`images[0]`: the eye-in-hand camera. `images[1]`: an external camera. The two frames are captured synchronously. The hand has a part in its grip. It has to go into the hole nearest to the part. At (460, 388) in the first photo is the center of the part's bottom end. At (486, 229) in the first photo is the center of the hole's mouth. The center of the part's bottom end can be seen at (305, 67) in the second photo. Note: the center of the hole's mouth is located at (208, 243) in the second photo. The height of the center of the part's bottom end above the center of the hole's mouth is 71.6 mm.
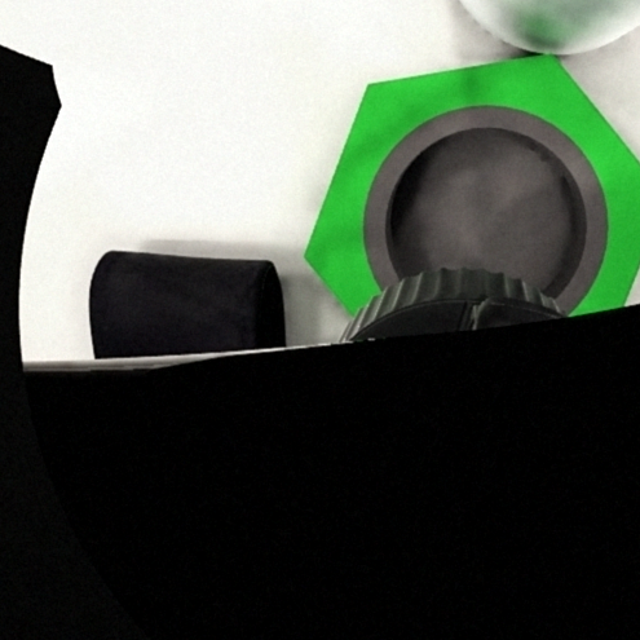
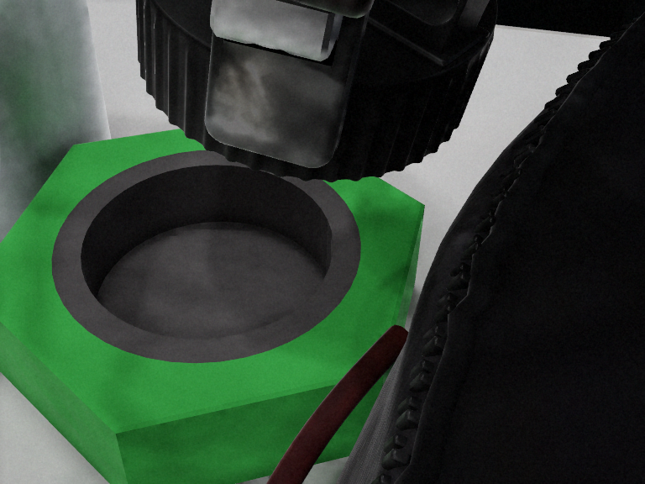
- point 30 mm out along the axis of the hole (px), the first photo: (491, 240)
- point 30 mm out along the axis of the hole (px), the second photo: (200, 158)
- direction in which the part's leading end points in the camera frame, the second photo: [-0.16, 0.66, 0.74]
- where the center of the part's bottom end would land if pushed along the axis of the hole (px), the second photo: (304, 301)
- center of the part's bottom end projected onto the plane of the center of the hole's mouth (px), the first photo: (458, 323)
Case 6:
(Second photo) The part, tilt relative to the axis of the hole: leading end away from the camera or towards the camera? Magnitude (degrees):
away, 5 degrees
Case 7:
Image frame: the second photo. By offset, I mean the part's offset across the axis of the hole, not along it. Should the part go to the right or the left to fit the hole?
It should go to the left.
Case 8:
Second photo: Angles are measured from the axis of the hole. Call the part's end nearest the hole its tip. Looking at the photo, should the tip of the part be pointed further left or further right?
It should be pointed further right.
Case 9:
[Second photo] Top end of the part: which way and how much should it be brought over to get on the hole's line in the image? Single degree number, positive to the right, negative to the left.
-8°
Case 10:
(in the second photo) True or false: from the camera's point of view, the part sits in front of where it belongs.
True
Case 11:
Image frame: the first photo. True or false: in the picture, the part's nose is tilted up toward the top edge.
True
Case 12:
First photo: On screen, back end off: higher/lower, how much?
Lower, 9°
